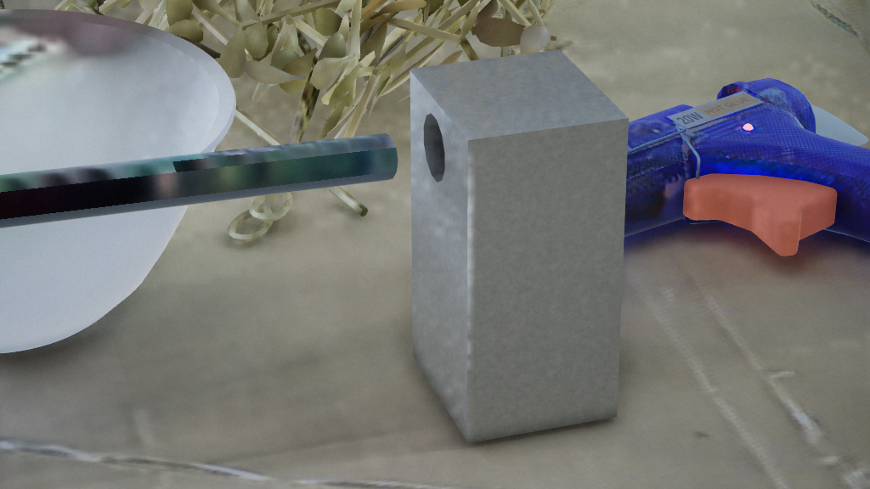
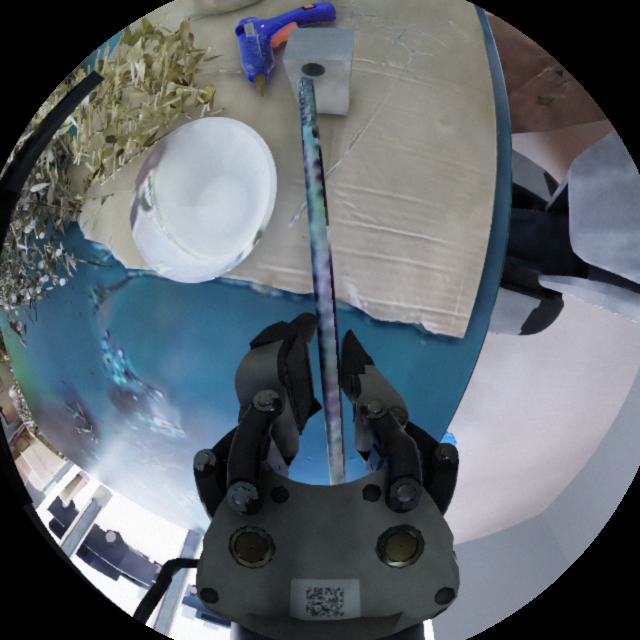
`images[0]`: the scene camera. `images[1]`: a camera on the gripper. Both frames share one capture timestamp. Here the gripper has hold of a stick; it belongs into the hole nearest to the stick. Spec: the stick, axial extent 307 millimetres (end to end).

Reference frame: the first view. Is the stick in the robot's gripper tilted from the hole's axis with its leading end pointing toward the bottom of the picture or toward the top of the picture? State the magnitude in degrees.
1 degree down
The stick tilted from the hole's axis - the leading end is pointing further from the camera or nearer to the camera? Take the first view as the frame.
Further
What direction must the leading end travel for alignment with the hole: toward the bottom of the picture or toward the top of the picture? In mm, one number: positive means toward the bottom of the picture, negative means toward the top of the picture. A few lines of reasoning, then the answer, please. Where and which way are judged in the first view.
Leading end at (386, 156), hole at (434, 147)
Gap along the axis ≈ 9.5 mm
Pushed straight in, it lands at (428, 151)
Its miss has a component of 2.3 px toward the bottom of the picture
Scale that way ≈ 4.59 px/mm
Offset = 2.3 / 4.59 = 0.5 mm
Answer: -0.5
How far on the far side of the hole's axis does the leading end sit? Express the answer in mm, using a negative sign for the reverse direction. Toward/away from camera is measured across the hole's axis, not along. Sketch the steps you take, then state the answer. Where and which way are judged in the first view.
The first view: leading end at (386, 156), hole at (434, 147)
The second view: leading end at (305, 82), hole at (313, 69)
Let g be the gap along the axis, d the offset away from the first view's camera, and s the offset downward in the first view
s ≈ 0.5 mm
In the first view it looks 10.5 mm out along the axis: 0.96 g + 0.28 d = 10.5
In the second view it looks -3.6 mm across the axis (right is positive): -0.8 d + 0.6 s = -3.6
Solving: g = 9.5 mm, d = 4.9 mm
Answer: 4.9
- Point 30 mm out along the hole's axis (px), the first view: (300, 166)
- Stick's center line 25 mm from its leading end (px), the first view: (283, 168)
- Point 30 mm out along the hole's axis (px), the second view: (307, 103)
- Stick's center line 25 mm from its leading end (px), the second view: (307, 108)
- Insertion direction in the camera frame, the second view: [0.10, -0.95, -0.30]
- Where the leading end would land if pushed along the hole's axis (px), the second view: (307, 72)
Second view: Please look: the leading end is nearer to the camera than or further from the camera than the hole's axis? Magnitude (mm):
3.3 mm further
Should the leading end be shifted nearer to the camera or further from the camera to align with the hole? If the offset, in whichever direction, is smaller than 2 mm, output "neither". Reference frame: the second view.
Nearer
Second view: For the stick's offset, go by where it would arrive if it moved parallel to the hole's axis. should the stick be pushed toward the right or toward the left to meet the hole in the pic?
toward the right
